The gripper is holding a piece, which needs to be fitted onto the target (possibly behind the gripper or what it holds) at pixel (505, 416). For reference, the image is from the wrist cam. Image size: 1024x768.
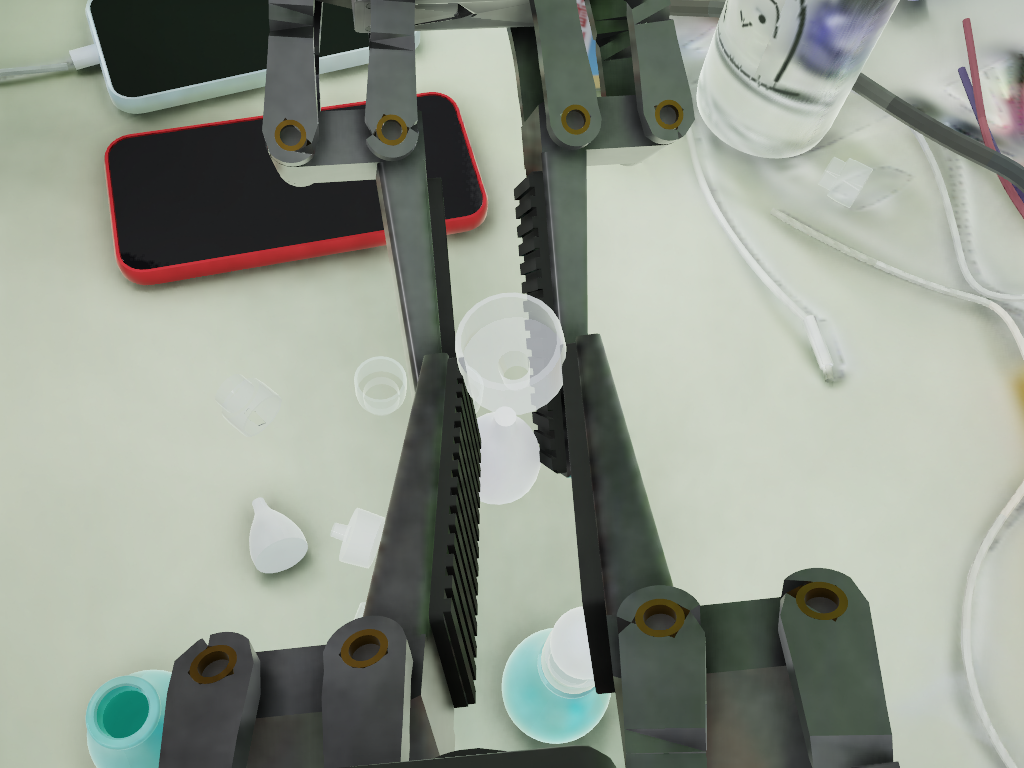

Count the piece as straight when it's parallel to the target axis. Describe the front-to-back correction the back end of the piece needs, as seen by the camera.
Leaning away from the camera
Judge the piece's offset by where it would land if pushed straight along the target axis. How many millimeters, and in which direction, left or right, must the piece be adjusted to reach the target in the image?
0.7 mm, left
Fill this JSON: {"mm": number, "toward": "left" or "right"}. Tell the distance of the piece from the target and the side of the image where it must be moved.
{"mm": 0.7, "toward": "left"}
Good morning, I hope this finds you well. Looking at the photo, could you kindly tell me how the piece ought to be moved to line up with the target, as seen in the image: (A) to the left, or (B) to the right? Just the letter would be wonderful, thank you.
A
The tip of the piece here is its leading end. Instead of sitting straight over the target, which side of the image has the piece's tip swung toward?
Right
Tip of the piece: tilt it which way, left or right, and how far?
9° to the left
